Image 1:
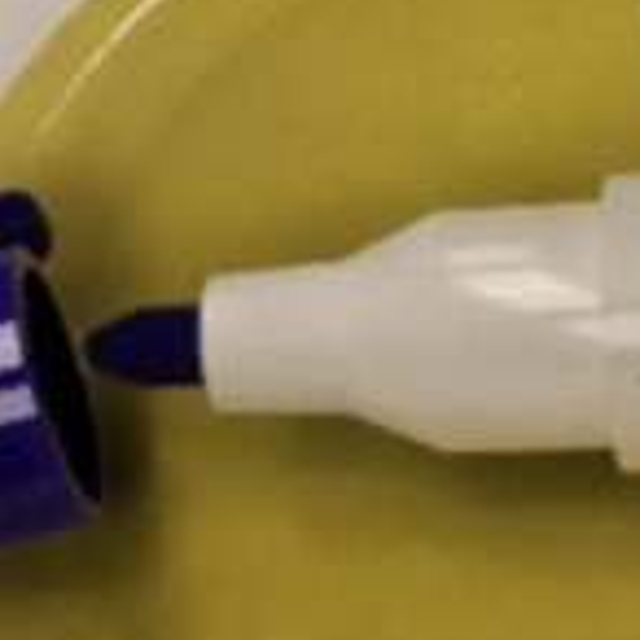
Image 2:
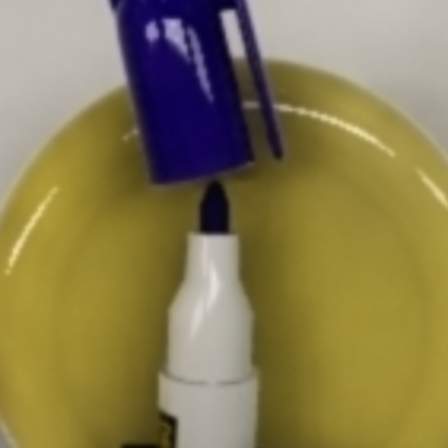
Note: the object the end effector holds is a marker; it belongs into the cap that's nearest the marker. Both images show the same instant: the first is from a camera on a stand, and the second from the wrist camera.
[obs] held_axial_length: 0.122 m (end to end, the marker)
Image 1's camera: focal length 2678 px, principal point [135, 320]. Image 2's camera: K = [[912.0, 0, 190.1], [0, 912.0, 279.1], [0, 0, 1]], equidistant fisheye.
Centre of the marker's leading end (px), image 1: [82, 350]
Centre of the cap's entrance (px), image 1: [62, 384]
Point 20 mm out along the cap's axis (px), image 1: [422, 282]
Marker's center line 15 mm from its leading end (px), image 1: [355, 336]
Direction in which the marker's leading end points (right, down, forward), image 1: [-0.96, 0.05, 0.27]
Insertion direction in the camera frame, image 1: [-0.95, 0.27, 0.14]
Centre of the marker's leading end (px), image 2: [215, 180]
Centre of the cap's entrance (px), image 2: [202, 173]
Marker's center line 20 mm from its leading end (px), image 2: [210, 315]
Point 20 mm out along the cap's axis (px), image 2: [232, 305]
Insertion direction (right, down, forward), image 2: [-0.22, -0.96, -0.18]
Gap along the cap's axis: 1 mm
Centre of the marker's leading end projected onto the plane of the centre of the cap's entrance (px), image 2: [213, 171]
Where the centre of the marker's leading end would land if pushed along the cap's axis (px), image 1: [57, 357]

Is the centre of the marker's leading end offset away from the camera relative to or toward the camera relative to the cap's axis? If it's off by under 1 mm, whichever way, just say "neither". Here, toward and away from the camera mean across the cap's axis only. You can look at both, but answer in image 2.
neither

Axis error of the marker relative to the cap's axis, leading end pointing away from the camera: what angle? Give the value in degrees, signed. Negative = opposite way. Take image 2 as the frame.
-1

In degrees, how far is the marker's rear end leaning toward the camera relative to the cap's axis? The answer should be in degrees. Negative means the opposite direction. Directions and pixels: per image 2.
-1

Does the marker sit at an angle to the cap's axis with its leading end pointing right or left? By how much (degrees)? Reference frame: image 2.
15° right

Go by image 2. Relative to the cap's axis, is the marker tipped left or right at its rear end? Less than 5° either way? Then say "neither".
Left

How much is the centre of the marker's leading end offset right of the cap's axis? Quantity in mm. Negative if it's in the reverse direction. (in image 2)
2

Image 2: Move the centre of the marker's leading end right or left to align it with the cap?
Left

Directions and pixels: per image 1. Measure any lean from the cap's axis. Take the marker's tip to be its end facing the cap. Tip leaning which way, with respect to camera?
Away from the camera.

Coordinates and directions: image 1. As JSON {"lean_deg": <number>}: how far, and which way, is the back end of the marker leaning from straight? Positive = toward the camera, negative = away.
{"lean_deg": 8}
